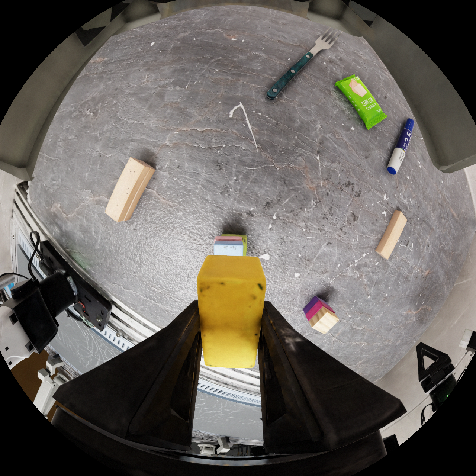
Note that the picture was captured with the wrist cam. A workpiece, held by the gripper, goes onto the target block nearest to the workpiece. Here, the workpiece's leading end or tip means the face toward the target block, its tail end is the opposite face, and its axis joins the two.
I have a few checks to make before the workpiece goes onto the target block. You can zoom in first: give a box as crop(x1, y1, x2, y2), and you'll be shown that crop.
crop(140, 160, 350, 370)
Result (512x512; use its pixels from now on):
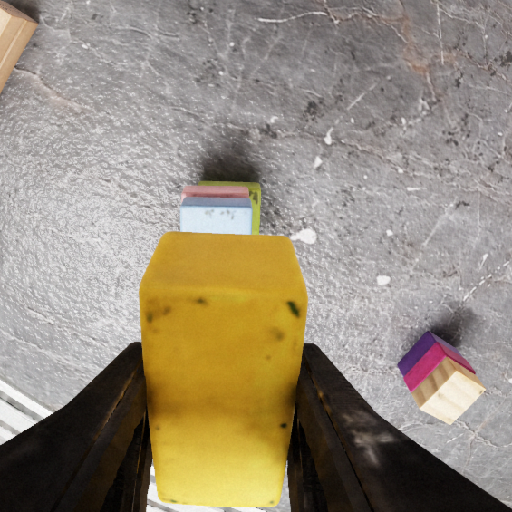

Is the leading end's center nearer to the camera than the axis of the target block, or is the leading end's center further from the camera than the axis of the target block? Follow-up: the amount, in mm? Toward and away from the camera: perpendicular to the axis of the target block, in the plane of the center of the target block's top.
nearer, 17 mm

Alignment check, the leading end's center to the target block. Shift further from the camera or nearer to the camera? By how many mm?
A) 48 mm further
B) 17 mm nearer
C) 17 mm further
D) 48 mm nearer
C

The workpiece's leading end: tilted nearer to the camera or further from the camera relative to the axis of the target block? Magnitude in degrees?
0°

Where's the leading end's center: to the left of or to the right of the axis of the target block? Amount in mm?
right, 4 mm

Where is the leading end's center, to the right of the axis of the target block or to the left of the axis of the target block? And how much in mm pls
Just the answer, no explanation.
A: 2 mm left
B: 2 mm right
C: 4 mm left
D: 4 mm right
D

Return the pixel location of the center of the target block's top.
[215, 277]

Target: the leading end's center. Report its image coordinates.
[223, 342]

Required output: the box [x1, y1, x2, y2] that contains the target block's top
[179, 205, 253, 339]

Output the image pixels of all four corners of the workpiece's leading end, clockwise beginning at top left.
[163, 228], [291, 233], [272, 427], [170, 423]

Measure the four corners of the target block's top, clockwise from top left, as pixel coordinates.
[179, 205], [253, 206], [248, 339], [182, 337]

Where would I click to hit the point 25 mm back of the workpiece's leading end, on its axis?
[220, 409]

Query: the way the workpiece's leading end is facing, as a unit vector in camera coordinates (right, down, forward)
[-0.01, -0.23, 0.97]

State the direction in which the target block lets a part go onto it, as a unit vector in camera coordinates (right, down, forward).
[-0.01, -0.23, 0.97]

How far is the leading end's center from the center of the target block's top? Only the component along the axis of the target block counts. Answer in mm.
74 mm

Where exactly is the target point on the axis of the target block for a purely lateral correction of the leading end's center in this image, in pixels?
[204, 392]

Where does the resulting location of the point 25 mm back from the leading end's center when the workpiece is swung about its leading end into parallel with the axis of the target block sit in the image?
[220, 409]

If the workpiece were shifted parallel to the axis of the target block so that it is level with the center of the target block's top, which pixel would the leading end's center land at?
[227, 240]
